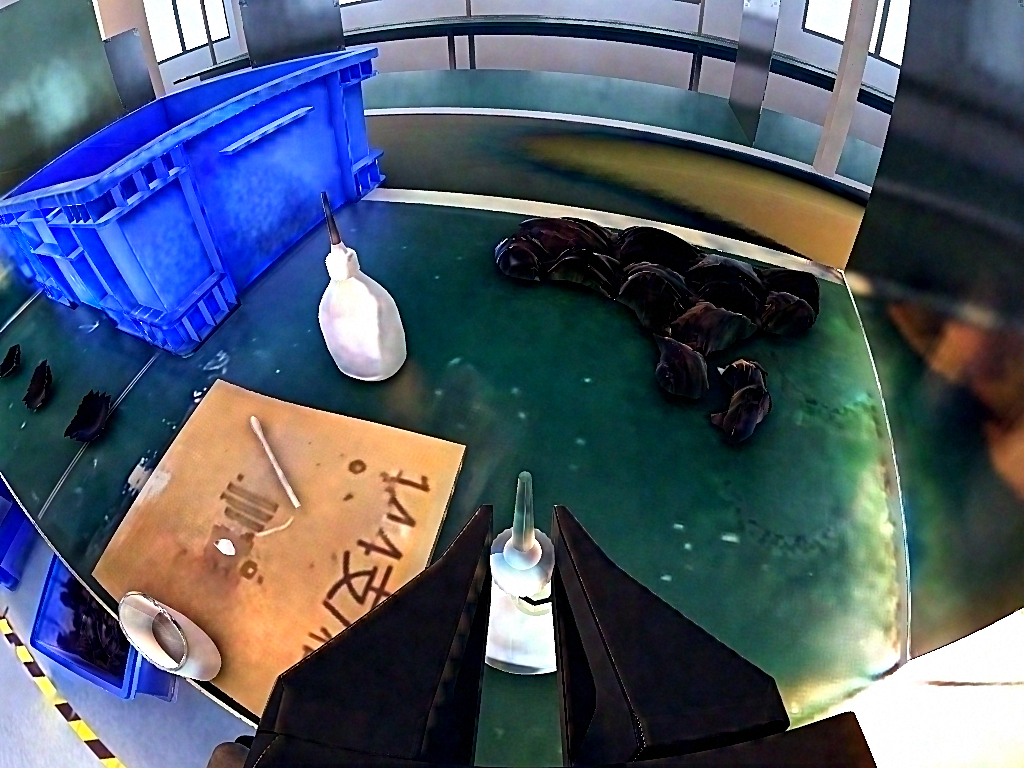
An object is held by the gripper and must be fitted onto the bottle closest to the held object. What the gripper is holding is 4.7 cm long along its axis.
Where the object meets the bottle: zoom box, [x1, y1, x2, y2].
[470, 500, 630, 660]
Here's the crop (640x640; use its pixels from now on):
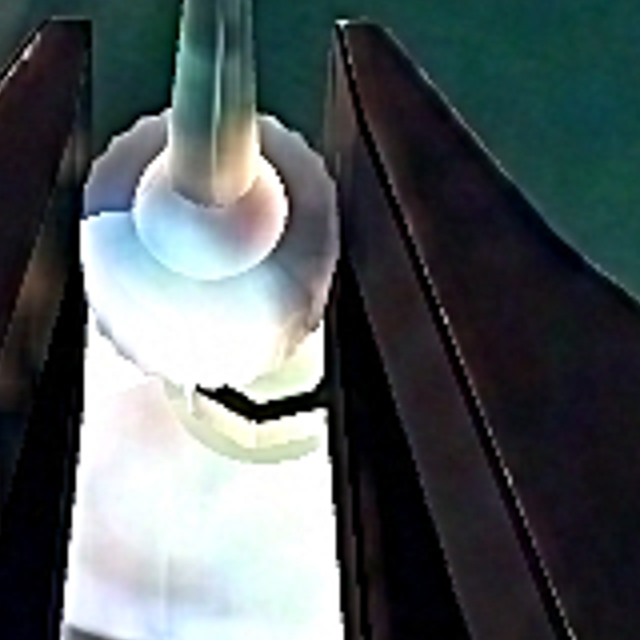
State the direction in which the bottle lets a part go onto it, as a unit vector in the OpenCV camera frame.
[0.01, 0.66, 0.75]
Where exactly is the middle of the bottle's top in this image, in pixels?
(269, 335)
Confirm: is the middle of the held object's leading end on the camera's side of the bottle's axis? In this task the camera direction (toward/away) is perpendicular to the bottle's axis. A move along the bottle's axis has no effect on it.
no
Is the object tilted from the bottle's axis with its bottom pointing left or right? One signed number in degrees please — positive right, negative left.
0
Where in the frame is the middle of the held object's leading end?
(207, 272)
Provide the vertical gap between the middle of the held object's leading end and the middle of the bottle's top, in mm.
3.3 mm
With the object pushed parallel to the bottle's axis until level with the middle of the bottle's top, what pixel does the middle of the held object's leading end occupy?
(207, 287)
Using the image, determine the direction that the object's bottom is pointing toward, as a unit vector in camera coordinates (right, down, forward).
[0.01, 0.68, 0.73]
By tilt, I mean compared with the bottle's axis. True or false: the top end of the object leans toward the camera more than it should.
False
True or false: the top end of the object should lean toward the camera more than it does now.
True
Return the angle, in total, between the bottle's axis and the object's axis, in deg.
2 degrees
